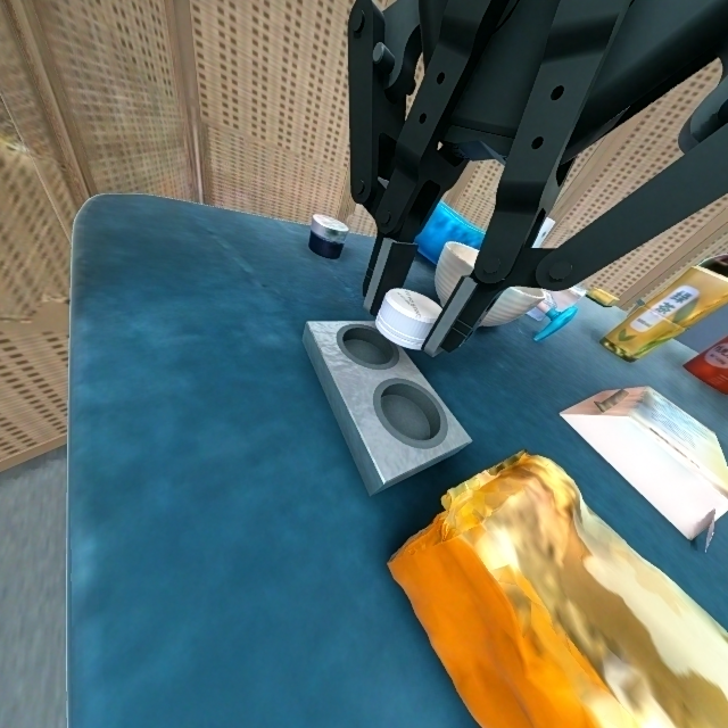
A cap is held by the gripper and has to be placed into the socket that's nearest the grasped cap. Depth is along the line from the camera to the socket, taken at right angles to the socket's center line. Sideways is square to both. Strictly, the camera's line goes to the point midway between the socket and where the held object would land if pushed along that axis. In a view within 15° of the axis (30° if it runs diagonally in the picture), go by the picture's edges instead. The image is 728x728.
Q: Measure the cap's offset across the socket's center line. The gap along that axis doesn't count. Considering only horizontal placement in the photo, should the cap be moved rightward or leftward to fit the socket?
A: It should be moved leftward.

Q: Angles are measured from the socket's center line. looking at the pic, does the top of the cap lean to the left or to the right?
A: left

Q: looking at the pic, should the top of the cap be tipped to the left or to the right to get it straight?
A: right

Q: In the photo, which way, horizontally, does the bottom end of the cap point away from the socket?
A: Right

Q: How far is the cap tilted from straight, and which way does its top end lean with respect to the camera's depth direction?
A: 3 degrees, top end away from the camera

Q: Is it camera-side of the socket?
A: Yes.

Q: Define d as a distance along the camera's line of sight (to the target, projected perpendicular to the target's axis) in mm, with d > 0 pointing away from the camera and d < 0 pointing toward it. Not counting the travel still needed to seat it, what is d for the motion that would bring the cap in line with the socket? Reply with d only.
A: 4.6
